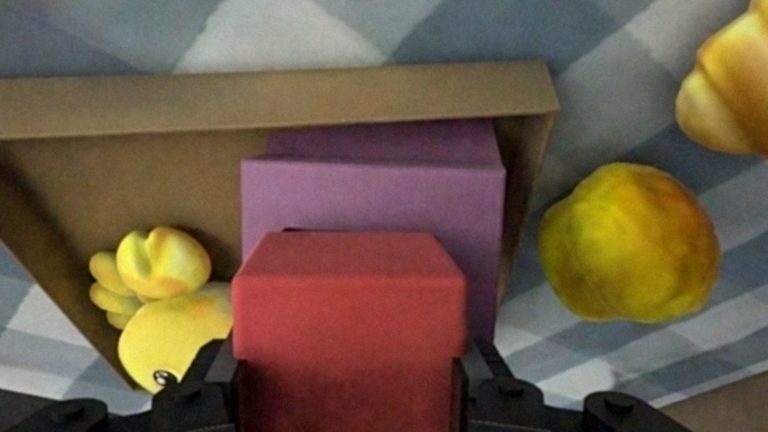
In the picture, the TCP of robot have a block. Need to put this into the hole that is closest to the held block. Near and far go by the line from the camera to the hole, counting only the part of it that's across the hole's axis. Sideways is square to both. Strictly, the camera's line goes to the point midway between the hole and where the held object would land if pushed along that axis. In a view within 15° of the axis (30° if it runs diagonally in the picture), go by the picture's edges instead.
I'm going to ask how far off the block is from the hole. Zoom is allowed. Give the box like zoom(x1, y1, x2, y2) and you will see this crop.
zoom(190, 102, 520, 432)
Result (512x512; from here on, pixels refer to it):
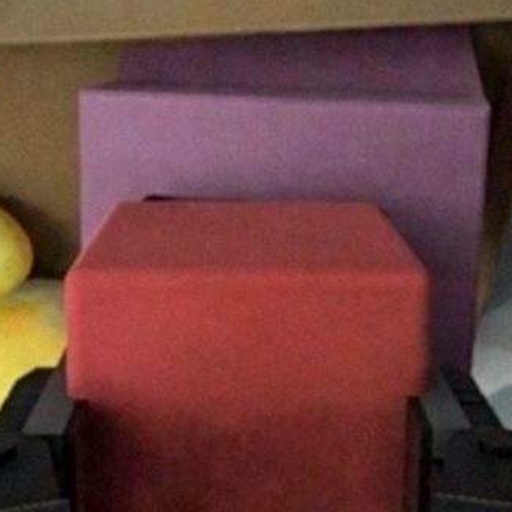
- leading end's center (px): (245, 329)
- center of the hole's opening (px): (259, 321)
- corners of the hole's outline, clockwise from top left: (140, 193), (387, 207), (376, 447), (141, 426)
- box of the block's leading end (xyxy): [112, 199, 378, 453]
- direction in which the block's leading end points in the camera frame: [-0.07, -0.18, 0.98]
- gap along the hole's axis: 16 mm
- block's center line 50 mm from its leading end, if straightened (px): (176, 453)
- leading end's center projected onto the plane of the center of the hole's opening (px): (259, 303)
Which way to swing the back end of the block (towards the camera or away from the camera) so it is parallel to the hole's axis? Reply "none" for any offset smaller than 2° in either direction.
away
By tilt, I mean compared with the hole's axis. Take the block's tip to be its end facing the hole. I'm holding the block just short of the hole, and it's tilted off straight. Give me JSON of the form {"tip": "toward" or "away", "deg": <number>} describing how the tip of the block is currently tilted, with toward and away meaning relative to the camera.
{"tip": "away", "deg": 6}
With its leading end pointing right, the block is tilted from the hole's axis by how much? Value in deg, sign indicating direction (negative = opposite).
-10
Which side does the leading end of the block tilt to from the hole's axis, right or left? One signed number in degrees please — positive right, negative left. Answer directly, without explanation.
-10
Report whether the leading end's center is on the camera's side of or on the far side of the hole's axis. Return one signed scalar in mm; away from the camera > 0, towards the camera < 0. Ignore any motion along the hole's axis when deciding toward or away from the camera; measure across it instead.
-4
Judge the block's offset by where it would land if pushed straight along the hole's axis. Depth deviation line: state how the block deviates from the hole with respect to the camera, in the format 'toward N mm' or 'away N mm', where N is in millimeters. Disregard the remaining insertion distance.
toward 4 mm
